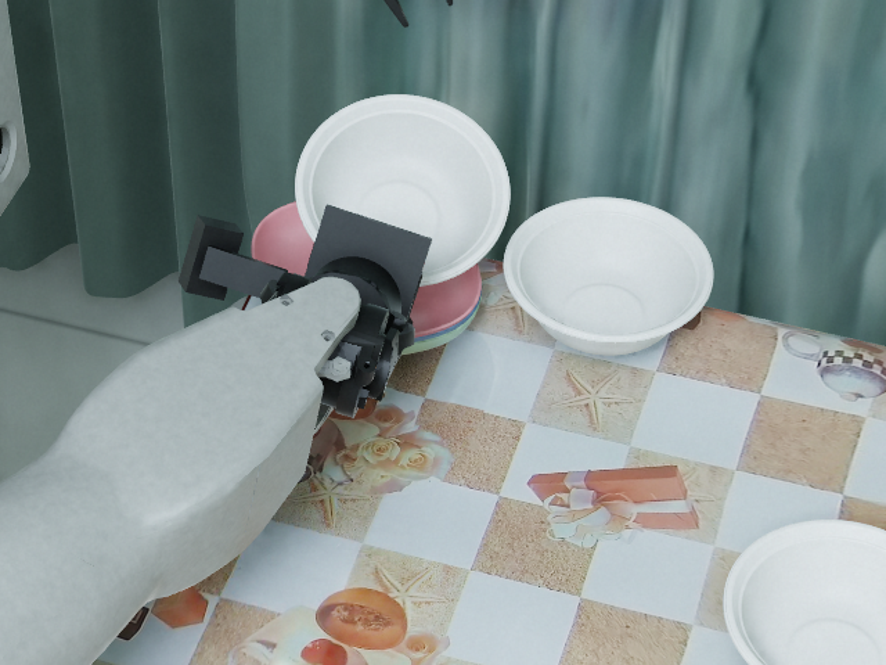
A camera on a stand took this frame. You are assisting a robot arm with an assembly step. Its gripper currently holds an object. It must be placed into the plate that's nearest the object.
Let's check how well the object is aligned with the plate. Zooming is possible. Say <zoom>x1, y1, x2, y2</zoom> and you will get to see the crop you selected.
<zoom>90, 0, 620, 530</zoom>
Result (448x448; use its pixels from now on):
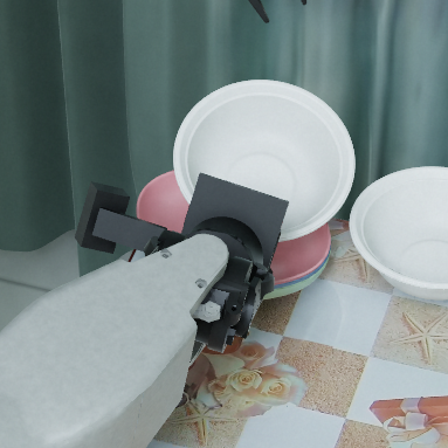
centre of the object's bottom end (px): (259, 185)
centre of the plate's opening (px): (232, 222)
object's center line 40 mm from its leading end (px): (263, 160)
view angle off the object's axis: 28°
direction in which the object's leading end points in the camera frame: [-0.10, 0.42, 0.90]
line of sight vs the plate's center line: 47°
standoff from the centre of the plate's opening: 28.8 mm
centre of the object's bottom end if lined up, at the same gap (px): (232, 194)
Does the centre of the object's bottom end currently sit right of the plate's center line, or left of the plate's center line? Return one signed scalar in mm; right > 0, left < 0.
20.8
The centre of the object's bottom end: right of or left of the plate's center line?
right
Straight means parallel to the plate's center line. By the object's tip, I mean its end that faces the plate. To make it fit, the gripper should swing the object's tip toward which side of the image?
Right
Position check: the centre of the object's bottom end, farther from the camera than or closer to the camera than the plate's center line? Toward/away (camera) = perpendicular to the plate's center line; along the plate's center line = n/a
farther
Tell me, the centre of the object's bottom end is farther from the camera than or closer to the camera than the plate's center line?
farther
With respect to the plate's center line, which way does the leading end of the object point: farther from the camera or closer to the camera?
farther
